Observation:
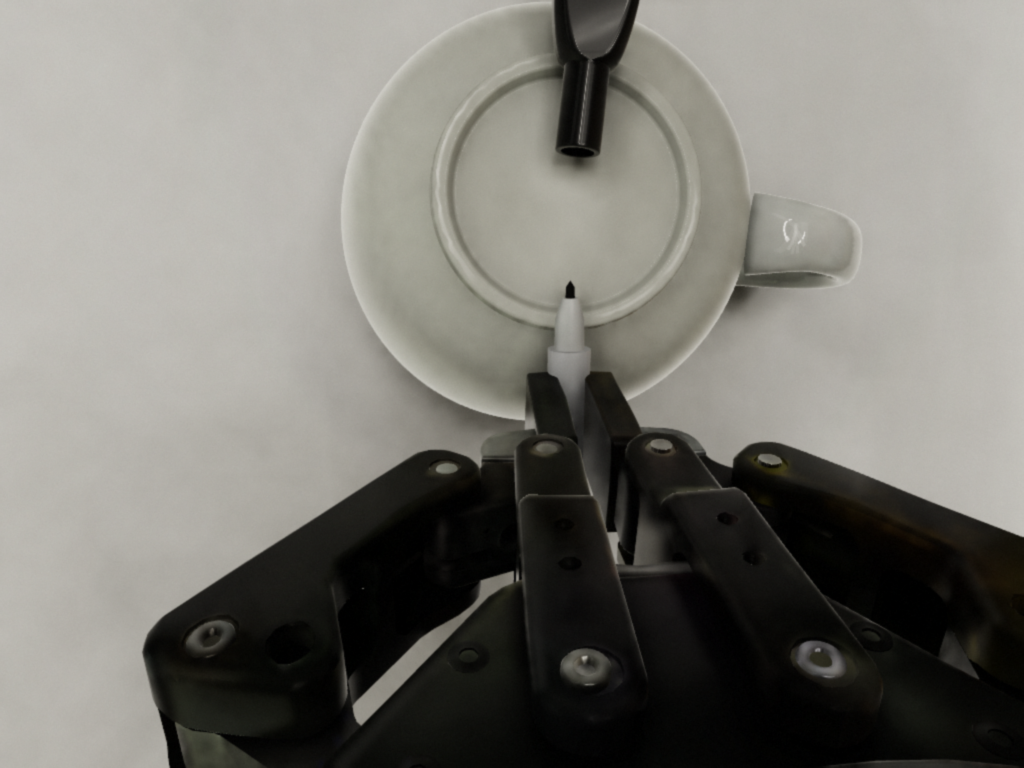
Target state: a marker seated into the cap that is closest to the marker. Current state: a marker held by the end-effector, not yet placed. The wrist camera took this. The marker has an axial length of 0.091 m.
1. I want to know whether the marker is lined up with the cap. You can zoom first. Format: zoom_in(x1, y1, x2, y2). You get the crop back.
zoom_in(410, 100, 750, 440)
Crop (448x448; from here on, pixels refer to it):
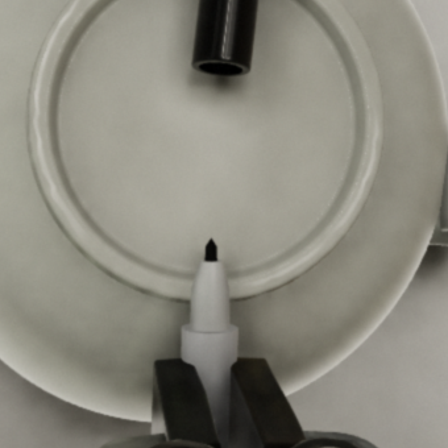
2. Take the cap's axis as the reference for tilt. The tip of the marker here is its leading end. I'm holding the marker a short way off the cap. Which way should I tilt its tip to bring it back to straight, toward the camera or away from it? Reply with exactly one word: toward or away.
away
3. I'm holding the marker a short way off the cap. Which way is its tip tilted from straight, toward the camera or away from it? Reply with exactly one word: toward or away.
toward
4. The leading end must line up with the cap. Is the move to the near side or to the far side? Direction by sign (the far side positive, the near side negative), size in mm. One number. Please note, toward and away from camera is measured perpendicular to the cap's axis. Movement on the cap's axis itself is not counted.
-3
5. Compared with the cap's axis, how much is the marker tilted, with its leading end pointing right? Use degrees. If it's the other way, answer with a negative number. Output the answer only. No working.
-6
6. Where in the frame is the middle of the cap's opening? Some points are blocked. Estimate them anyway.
(220, 68)
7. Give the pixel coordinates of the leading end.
(211, 237)
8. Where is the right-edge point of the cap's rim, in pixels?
(242, 70)
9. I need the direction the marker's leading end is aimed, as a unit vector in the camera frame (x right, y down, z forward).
[0.00, -0.97, -0.26]
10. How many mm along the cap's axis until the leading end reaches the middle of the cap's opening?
28 mm
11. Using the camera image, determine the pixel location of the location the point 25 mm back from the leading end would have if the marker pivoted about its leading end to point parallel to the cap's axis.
(194, 380)
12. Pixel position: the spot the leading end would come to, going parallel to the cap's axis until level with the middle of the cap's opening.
(230, 74)
